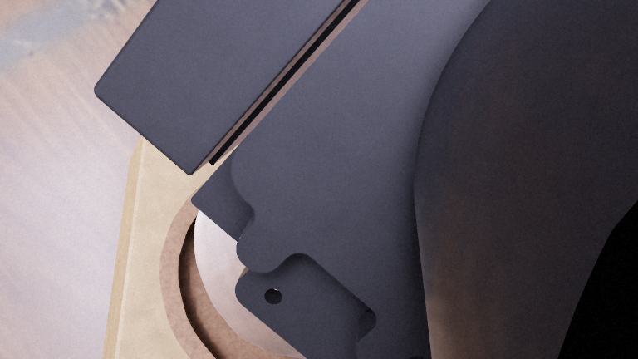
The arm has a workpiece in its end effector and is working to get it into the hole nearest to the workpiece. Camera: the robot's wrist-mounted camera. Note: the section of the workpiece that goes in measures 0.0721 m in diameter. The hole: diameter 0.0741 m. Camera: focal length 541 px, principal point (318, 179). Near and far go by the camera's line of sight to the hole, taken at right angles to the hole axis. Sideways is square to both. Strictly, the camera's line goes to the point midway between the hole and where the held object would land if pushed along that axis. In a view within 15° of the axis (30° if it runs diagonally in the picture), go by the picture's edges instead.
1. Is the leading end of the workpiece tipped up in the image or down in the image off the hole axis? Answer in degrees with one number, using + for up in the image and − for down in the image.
0
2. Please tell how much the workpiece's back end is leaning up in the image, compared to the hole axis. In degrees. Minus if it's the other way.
0
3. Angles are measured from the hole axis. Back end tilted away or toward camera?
away
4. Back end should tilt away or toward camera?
toward
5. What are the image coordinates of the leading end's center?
(293, 250)
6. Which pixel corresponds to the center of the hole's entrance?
(278, 275)
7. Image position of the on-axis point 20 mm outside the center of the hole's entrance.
(302, 261)
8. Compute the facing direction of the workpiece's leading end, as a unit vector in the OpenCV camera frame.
[-0.52, 0.41, 0.75]
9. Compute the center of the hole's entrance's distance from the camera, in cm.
20.2 cm
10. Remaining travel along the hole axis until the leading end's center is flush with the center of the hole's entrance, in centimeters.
1.88 cm
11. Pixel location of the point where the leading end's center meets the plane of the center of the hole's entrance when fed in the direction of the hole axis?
(271, 264)
